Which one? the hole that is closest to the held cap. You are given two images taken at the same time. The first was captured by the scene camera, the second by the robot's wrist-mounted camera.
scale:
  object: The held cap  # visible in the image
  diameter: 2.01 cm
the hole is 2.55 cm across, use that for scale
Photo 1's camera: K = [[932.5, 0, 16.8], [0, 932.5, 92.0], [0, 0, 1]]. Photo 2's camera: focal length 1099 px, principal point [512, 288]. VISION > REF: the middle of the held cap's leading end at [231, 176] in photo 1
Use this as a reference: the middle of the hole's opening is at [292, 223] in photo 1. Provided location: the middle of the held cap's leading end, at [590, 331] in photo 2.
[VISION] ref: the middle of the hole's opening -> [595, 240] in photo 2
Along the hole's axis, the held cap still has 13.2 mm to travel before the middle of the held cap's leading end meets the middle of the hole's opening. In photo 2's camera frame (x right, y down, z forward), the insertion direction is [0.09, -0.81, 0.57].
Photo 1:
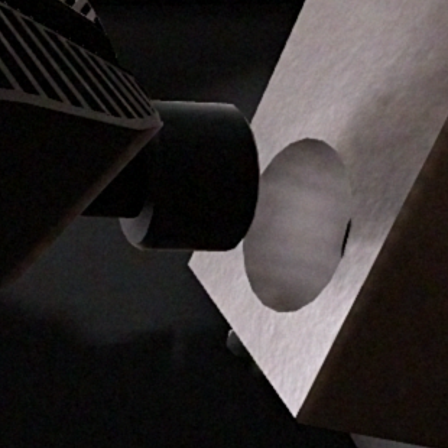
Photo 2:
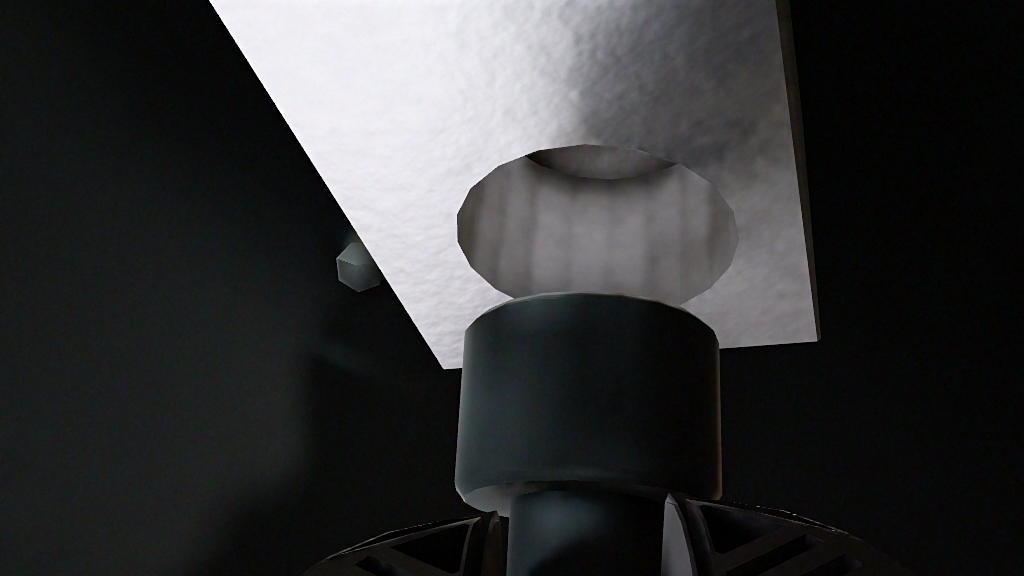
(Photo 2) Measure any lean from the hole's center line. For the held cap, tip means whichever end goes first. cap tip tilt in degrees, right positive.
-2
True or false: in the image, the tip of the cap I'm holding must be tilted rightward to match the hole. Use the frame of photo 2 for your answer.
True
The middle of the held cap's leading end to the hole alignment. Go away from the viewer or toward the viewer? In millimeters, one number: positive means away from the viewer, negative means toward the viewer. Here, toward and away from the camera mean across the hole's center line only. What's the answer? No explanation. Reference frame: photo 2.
5
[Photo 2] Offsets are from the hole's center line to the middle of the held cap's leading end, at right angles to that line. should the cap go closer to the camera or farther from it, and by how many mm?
farther from the camera, 5 mm
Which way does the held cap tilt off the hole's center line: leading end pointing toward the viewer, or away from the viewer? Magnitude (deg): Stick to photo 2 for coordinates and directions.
Toward, 14°
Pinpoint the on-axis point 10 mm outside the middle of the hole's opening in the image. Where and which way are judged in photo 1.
[233, 208]
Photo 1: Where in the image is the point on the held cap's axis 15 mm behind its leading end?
[127, 174]
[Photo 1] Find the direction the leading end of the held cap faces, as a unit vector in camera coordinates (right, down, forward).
[0.98, 0.04, 0.18]
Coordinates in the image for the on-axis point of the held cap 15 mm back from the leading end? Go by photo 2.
[586, 518]
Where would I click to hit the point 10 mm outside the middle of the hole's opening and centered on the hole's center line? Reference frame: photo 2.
[590, 332]
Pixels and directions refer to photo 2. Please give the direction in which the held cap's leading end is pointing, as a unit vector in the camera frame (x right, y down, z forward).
[0.05, -0.93, 0.36]
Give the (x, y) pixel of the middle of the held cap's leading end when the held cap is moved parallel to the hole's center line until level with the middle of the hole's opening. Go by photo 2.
[598, 205]
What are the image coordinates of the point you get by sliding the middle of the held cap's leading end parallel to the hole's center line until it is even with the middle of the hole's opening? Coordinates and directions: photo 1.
[311, 198]
